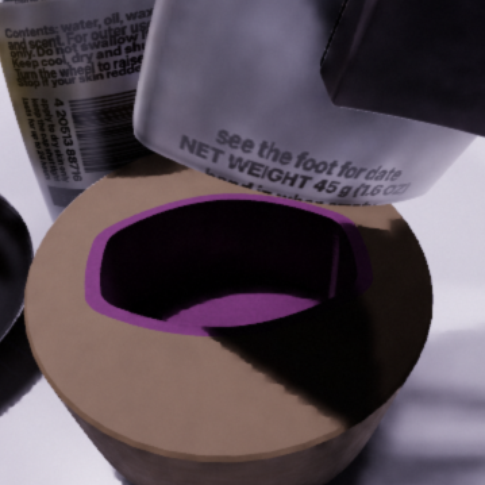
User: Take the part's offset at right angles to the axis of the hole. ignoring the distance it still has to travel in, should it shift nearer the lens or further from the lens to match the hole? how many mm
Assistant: nearer the lens, 2 mm
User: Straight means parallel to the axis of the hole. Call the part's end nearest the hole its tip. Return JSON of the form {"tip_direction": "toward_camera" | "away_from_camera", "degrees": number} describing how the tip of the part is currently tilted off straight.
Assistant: {"tip_direction": "away_from_camera", "degrees": 7}
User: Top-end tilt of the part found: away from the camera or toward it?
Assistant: The top end is tilted 7° toward the camera.
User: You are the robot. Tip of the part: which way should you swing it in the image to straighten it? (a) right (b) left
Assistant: a
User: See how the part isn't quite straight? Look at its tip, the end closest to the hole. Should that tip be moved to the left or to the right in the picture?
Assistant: Right
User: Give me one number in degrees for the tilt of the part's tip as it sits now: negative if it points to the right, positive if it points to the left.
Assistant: +14°
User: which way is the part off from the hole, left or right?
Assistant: right
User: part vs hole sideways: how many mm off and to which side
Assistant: 9 mm, right
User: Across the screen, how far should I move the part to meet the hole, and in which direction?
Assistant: 9 mm to the left
